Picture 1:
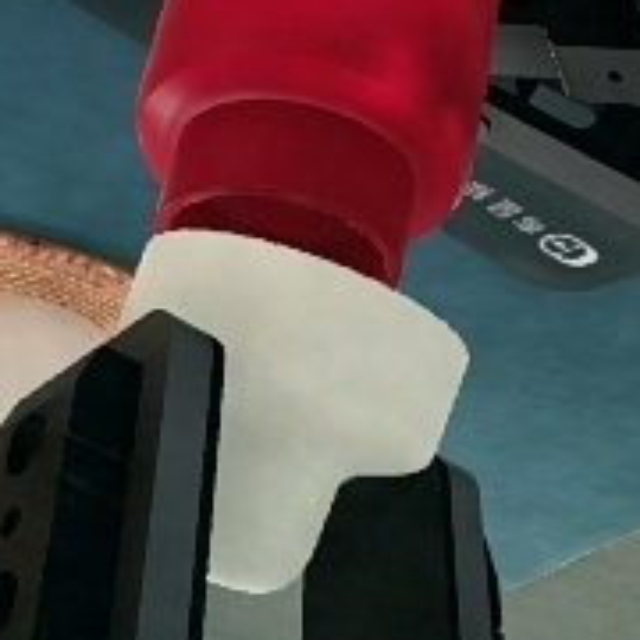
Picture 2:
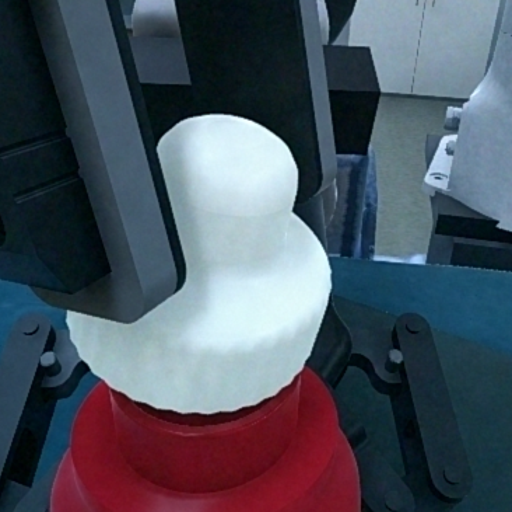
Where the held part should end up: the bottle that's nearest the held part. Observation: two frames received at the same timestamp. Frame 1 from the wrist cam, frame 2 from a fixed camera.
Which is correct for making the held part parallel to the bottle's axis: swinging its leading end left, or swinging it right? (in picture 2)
right

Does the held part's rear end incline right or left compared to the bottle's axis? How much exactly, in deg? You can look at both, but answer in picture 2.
right, 10°

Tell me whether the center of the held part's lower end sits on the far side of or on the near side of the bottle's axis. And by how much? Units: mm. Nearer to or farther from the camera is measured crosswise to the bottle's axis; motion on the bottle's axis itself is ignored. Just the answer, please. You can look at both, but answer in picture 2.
far side, 5 mm

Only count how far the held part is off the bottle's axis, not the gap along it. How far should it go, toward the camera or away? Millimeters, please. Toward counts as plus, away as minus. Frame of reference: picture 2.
+5 mm

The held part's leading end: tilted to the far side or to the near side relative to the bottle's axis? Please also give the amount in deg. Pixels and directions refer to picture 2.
far side, 9°

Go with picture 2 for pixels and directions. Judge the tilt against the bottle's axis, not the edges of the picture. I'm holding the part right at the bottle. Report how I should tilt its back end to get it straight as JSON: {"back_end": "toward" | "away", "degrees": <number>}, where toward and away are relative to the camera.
{"back_end": "away", "degrees": 9}

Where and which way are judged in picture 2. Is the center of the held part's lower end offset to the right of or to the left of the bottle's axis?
left

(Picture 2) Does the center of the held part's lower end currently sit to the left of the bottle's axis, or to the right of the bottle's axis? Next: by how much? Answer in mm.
left, 1 mm

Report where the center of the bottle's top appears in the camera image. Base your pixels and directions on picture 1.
(277,257)

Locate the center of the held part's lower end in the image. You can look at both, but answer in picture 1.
(307,305)

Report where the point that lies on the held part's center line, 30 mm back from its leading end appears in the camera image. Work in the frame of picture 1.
(213,560)

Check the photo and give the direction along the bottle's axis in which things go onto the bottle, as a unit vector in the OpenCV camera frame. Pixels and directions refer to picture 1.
[0.18, -0.85, 0.50]

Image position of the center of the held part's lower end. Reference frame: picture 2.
(197,309)

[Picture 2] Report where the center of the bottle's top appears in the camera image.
(207,358)

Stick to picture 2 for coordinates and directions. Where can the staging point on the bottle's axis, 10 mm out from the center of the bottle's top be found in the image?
(206,307)

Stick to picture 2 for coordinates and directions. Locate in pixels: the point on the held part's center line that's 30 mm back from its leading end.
(232,147)

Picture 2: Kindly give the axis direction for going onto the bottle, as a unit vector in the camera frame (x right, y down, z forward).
[-0.05, 0.88, 0.47]

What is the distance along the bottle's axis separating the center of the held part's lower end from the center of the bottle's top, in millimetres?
6 mm

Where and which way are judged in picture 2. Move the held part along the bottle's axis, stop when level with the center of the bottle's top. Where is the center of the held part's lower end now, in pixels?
(198,339)

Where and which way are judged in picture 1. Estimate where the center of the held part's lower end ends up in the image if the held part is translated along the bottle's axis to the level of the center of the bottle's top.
(317,258)
